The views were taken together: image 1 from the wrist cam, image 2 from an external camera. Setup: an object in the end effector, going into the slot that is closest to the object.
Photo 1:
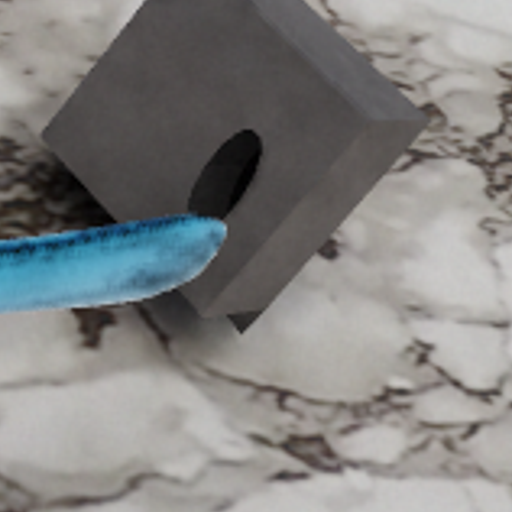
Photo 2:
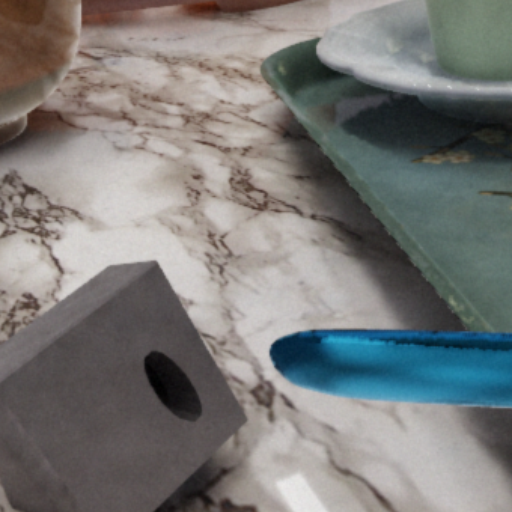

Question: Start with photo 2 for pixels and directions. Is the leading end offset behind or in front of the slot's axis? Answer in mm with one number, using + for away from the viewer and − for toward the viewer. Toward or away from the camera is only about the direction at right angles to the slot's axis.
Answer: 7.7
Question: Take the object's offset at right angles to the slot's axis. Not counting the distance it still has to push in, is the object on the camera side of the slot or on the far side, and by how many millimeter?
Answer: On the far side, 7.7 mm.
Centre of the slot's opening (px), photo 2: x=173, y=387
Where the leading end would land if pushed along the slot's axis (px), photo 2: x=217, y=355
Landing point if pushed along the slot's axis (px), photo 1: x=273, y=244
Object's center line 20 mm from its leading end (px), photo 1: x=121, y=259
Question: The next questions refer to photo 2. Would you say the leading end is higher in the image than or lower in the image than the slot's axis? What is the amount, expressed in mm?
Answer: 6.3 mm higher
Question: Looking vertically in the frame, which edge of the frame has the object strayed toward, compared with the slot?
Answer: The top edge
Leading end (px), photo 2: x=276, y=362
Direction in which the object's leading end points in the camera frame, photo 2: [-0.55, -0.06, 0.83]
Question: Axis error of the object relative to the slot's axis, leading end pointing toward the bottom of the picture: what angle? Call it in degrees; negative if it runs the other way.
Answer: 0
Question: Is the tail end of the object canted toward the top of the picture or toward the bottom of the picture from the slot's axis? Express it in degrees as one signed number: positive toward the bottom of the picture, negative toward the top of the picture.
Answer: 0
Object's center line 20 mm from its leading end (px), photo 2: x=382, y=372
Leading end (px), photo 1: x=212, y=249
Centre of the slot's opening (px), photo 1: x=223, y=181
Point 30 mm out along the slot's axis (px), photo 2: x=300, y=412
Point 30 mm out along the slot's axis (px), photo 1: x=92, y=185
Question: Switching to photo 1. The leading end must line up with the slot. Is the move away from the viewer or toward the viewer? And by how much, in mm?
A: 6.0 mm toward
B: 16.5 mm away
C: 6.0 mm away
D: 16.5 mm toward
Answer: C
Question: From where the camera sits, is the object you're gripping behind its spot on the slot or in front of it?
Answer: In front
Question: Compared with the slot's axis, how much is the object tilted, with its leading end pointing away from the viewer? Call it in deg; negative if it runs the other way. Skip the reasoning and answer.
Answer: 0
